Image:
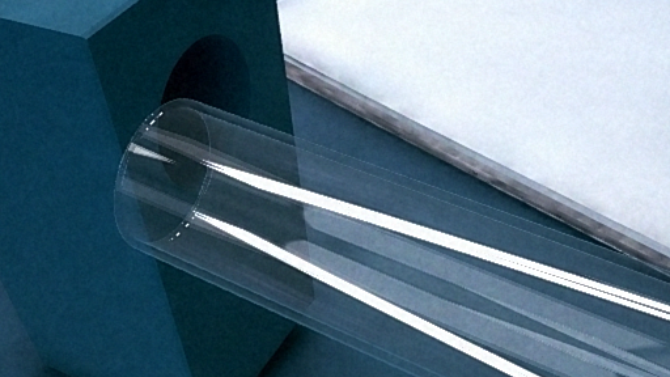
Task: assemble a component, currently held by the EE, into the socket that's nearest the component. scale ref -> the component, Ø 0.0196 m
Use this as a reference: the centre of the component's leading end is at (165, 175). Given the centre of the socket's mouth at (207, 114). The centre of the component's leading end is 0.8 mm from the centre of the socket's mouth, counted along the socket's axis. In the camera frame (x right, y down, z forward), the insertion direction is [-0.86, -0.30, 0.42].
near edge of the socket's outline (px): (161, 98)
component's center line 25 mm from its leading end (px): (340, 246)
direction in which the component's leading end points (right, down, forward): [-0.85, -0.37, 0.37]
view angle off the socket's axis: 56°
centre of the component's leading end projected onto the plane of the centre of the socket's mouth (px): (160, 173)

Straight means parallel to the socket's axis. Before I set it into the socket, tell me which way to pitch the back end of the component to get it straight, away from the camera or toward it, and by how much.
Toward the camera by 2°

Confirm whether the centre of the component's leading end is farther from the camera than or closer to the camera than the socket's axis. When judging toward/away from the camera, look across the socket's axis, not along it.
closer

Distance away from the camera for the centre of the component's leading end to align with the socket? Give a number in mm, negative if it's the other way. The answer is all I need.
6.6

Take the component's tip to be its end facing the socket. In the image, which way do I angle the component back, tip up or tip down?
Tip down

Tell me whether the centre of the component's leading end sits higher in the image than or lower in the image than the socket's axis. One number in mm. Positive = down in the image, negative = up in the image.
8.8

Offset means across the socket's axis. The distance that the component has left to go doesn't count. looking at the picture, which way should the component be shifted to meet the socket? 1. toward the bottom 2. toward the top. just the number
2
